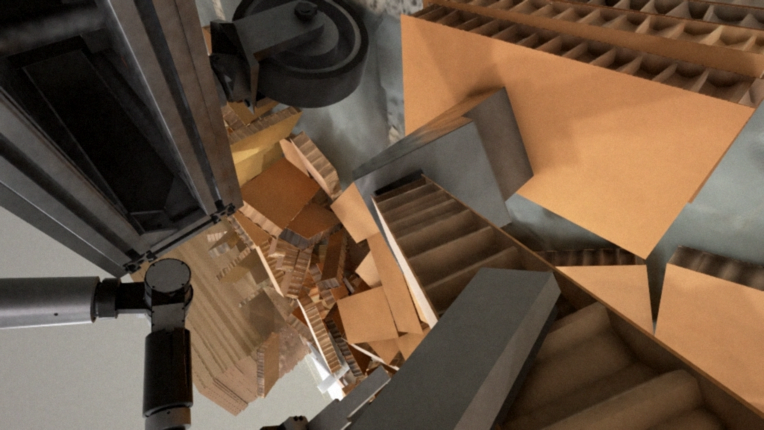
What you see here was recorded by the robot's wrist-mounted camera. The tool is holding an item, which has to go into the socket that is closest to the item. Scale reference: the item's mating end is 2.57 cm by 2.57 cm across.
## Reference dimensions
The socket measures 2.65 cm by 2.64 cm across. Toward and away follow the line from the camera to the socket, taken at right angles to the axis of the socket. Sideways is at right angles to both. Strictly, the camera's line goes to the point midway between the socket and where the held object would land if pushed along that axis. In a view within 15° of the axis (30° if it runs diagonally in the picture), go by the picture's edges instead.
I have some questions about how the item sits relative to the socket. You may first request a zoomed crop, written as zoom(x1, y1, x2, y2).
zoom(270, 120, 480, 330)
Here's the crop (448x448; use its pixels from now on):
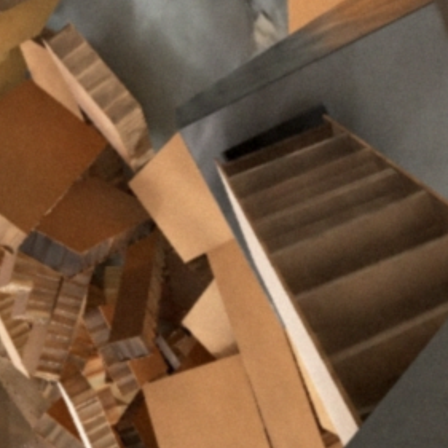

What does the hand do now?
Tilt the item's back end 4° left, pivoting on its leading end. Twist it 6° counterclockwise, as seen from its back end. Shift the item 3.2 mm right. Then guide it straight in.

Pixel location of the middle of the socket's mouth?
(298, 177)

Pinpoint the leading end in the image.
(288, 189)

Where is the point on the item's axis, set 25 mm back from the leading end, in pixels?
(316, 224)

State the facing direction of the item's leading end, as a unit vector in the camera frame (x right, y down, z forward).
[-0.16, -0.29, 0.94]

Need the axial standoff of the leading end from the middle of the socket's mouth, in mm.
4.8

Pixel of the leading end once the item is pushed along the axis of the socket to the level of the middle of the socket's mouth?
(285, 182)
